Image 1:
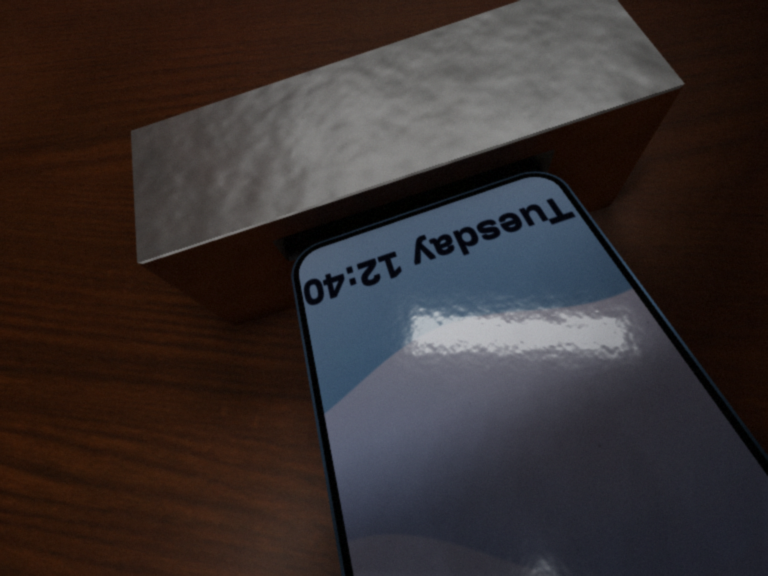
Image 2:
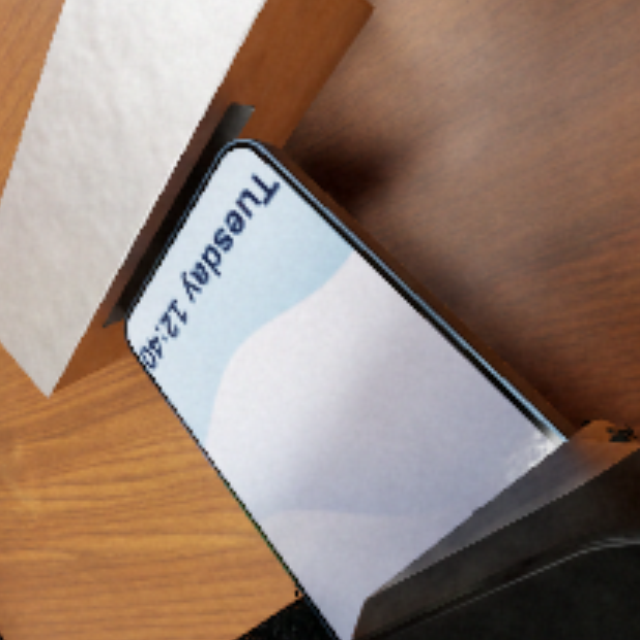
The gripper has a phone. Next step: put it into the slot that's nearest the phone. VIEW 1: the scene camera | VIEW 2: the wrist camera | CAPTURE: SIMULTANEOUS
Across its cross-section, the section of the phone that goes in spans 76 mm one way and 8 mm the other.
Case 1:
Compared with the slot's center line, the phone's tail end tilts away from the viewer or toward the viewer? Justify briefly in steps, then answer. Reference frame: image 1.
If it were straight, the phone would be seen about 59° from end-on
It's seen about 49° from end-on
Its tail end leans 59 - 49 = 10° toward the viewer, so its leading end points away from the viewer
Answer: Toward
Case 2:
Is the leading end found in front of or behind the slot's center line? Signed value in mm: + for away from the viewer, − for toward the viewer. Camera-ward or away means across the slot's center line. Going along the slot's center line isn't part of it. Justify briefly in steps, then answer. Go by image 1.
Image 1: leading end at [420, 216], slot at [414, 208]
Image 2: leading end at [176, 241], slot at [169, 231]
Let g be the gap along the axis, d the offset away from image 1's camera, and s the offset to the right in image 1
s ≈ 0.7 mm
In image 1 it looks 2.7 mm out along the axis: 0.84 g + 0.53 d = 2.7
In image 2 it looks 0.7 mm across the axis (down is positive): -0.62 d - 0.78 s = 0.7
Solving: g = 4.5 mm, d = -2.0 mm
Answer: -2.0
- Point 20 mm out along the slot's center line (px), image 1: [436, 268]
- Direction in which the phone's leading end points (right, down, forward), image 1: [-0.25, -0.79, 0.56]
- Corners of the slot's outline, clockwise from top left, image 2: [230, 102], [256, 106], [128, 317], [100, 328]
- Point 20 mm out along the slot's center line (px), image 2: [217, 278]
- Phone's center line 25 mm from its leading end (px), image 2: [229, 305]
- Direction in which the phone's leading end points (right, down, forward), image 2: [-0.59, -0.72, 0.35]
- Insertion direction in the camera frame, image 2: [-0.69, -0.69, 0.21]
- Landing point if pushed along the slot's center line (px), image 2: [165, 231]
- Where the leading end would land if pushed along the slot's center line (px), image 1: [415, 203]
